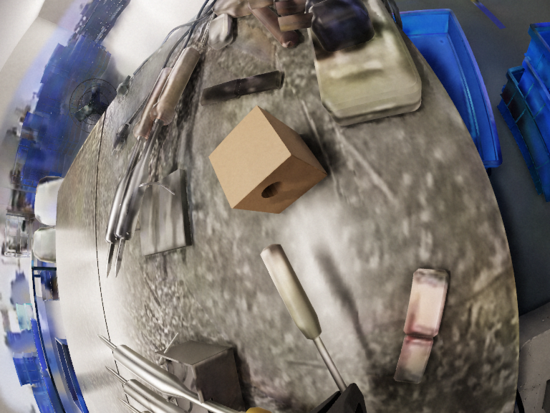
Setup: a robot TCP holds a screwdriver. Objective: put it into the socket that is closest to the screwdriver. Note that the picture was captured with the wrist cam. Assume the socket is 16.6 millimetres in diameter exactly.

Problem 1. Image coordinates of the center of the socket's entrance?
(273, 189)
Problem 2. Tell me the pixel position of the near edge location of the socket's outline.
(271, 184)
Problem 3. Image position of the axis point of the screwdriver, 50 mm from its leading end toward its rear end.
(306, 320)
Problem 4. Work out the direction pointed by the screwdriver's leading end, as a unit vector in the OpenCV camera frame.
[-0.44, -0.84, 0.32]
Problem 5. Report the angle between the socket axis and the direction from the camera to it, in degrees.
64°
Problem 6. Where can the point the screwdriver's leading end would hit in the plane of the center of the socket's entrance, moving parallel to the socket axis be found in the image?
(249, 207)
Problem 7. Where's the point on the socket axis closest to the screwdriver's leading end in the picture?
(295, 229)
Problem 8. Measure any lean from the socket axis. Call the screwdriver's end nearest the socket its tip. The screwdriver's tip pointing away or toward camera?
toward
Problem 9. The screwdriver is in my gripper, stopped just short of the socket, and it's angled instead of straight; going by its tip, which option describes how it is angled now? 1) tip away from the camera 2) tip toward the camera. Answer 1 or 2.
2
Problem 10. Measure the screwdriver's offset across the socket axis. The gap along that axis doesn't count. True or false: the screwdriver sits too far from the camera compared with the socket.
True
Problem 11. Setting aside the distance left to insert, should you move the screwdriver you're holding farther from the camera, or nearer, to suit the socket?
Nearer
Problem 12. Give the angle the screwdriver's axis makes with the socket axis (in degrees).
4°
